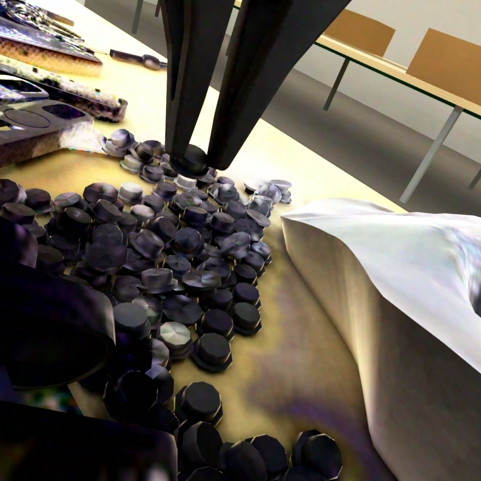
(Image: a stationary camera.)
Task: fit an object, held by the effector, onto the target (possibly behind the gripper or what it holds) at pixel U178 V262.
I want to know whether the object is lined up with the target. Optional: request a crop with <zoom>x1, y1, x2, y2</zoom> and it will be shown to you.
<zoom>60, 90, 280, 310</zoom>
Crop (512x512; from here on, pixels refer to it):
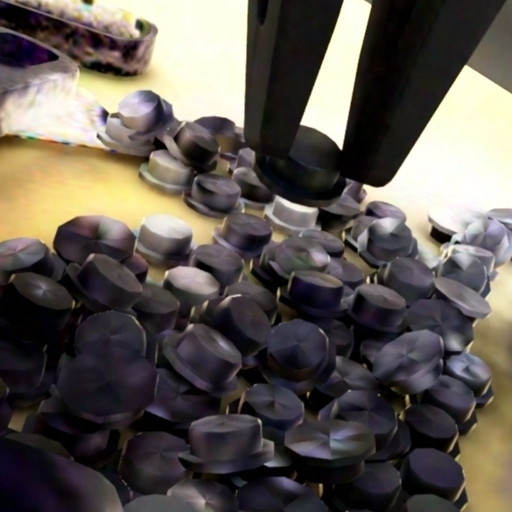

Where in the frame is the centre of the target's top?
(274,400)

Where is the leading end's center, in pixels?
(298,175)

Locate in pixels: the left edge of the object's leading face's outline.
(252,155)

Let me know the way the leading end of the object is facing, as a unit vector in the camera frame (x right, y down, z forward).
[-0.41, 0.66, 0.63]

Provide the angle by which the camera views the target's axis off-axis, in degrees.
56

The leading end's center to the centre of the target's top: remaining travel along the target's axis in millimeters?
35.2 mm

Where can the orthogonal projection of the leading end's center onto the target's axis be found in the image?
(343,195)

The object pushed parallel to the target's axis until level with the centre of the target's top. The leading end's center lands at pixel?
(235,381)

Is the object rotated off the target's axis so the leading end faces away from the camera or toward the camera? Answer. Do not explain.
Away

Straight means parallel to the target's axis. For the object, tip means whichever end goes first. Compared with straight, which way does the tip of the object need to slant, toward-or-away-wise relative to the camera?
Toward the camera

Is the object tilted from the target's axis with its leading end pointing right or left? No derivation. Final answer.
Left

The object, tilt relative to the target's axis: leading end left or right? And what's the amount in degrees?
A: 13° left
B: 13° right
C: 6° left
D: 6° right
C

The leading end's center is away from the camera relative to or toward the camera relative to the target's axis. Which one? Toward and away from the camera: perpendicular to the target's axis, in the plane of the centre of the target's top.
Away

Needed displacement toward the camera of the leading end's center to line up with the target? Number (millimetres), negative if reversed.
1.7
